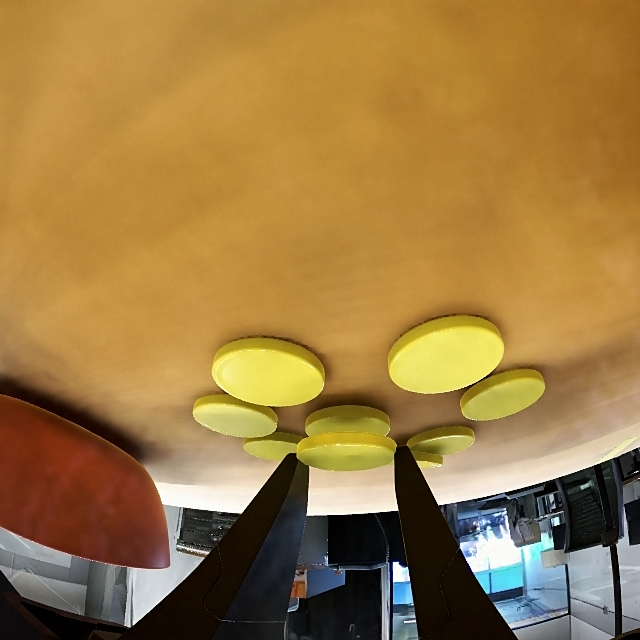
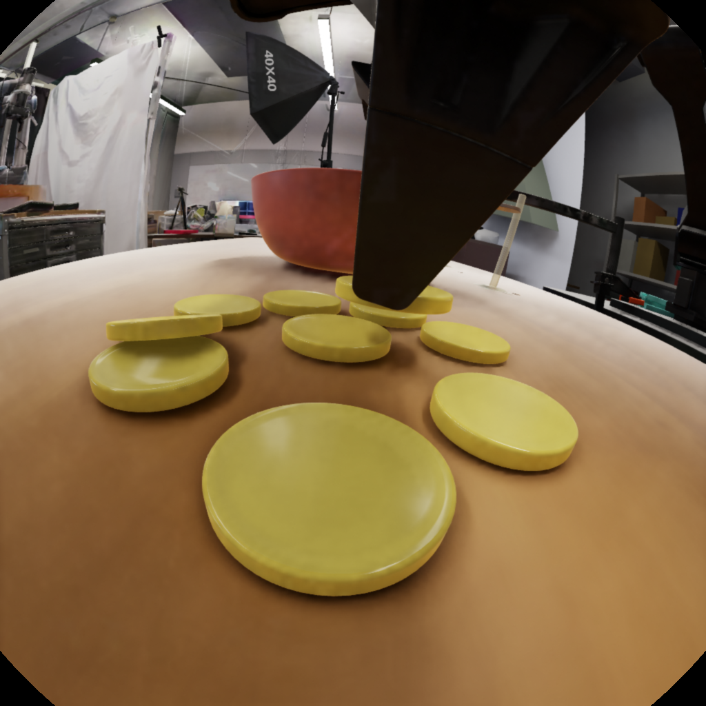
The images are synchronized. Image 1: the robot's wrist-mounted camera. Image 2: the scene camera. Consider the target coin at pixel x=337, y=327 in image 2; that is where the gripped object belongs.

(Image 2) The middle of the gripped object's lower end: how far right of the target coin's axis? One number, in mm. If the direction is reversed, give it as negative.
12.9

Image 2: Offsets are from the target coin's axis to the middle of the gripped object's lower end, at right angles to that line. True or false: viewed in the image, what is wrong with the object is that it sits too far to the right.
True

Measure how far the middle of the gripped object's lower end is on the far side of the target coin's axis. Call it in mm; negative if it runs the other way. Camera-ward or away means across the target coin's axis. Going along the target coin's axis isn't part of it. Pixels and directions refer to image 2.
-2.5
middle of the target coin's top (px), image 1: (347, 432)
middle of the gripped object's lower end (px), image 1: (346, 447)
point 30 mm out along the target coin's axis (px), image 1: (348, 521)
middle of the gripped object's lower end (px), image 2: (393, 299)
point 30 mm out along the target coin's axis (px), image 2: (351, 210)
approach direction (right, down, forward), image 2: [-0.12, 0.93, 0.36]
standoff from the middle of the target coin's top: 9.7 mm
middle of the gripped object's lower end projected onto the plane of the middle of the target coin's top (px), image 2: (387, 337)
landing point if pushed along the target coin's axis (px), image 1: (346, 417)

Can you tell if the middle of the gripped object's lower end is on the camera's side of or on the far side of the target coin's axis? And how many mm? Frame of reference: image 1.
13.1 mm to the camera's side
